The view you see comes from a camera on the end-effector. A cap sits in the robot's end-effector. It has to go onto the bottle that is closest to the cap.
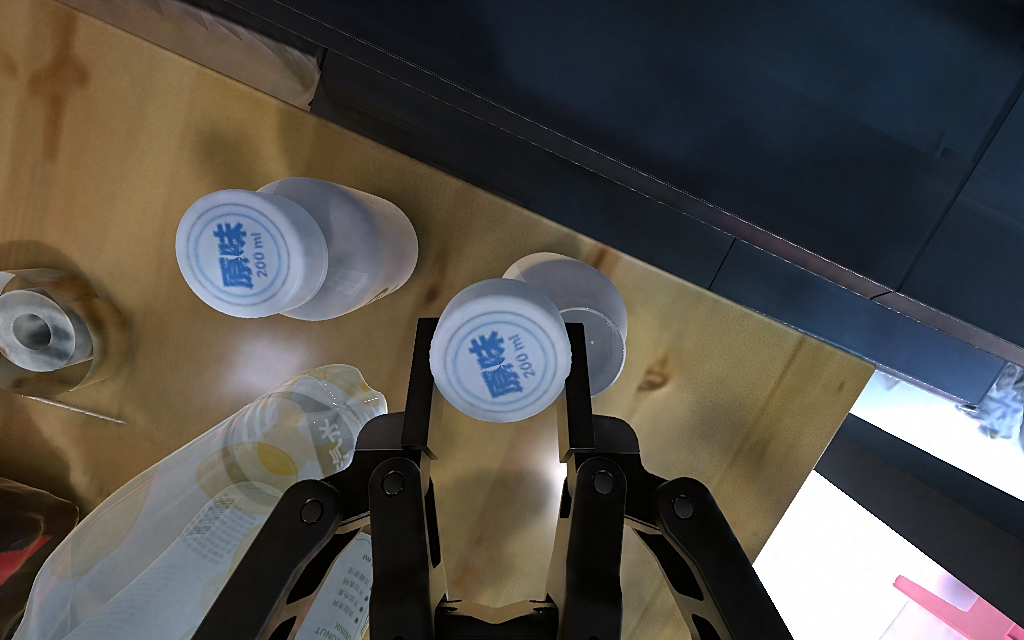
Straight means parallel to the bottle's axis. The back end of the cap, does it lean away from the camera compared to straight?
Yes
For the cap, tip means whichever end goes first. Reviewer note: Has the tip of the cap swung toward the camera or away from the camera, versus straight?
The tip has swung 8° toward the camera.
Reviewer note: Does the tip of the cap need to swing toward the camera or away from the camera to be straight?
The tip needs to swing 8° away from the camera.
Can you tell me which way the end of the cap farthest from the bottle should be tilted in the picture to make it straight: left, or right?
Right
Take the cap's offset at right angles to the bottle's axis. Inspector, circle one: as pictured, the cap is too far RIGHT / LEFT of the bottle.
Left
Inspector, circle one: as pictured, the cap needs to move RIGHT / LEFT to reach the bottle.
Right
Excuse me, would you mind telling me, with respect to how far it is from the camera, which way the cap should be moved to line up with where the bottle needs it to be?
Farther from the camera
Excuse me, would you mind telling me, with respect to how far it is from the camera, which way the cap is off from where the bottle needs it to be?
Too near the camera
